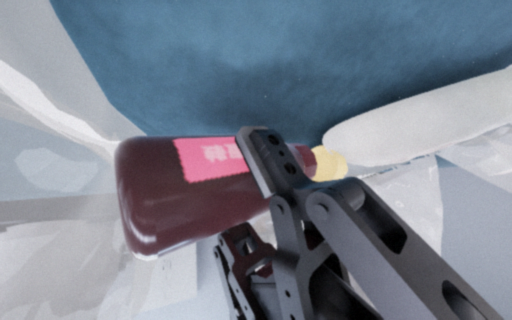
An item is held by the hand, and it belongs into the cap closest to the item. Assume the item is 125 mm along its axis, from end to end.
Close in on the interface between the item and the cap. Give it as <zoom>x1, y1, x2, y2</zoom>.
<zoom>110, 0, 360, 250</zoom>
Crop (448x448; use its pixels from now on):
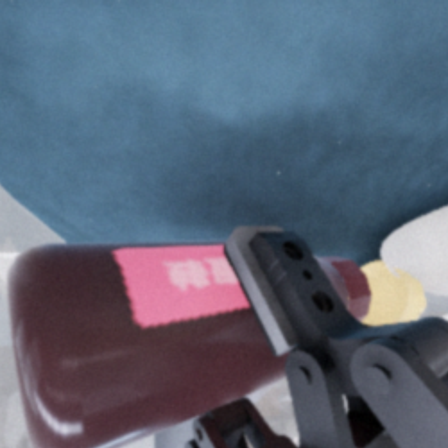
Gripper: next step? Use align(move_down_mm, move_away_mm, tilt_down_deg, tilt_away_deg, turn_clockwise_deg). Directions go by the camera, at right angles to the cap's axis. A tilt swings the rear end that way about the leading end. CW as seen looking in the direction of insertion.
align(-2.1, 8.3, -13, 7, 0)
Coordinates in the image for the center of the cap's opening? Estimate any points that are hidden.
(374, 295)
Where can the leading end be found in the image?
(338, 293)
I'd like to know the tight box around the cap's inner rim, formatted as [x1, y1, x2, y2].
[348, 264, 404, 328]
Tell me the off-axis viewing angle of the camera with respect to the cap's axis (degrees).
36
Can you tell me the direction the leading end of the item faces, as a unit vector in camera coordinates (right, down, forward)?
[0.78, -0.12, 0.62]
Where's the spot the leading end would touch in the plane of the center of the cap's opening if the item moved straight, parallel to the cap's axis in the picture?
(385, 301)
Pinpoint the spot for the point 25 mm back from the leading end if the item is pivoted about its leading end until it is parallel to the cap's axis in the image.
(300, 286)
